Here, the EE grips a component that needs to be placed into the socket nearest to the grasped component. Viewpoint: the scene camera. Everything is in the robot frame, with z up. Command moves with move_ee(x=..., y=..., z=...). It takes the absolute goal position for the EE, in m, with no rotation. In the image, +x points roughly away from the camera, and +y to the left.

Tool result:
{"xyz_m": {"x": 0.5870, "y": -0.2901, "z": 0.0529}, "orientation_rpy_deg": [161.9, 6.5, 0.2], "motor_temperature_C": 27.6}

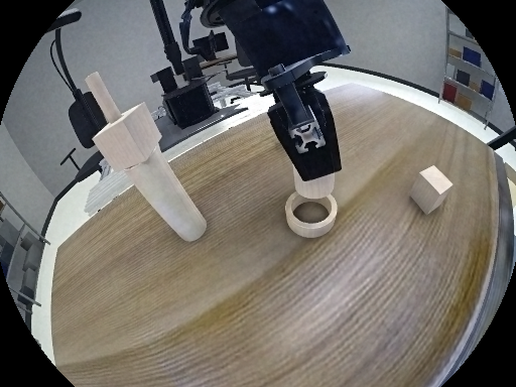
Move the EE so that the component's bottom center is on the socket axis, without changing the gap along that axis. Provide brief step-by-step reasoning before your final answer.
Now at {"x": 0.5870, "y": -0.2901, "z": 0.0529}
Move by {"x": -0.0059, "y": 0.0026, "z": 0.0000}
x: 0.5870 - 0.0059 = 0.5811
y: -0.2901 + 0.0026 = -0.2875
z: 0.0529 + 0.0000 = 0.0529
=> move_ee(x=0.5811, y=-0.2875, z=0.0529)
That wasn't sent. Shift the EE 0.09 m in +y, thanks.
move_ee(x=0.5870, y=-0.2001, z=0.0529)
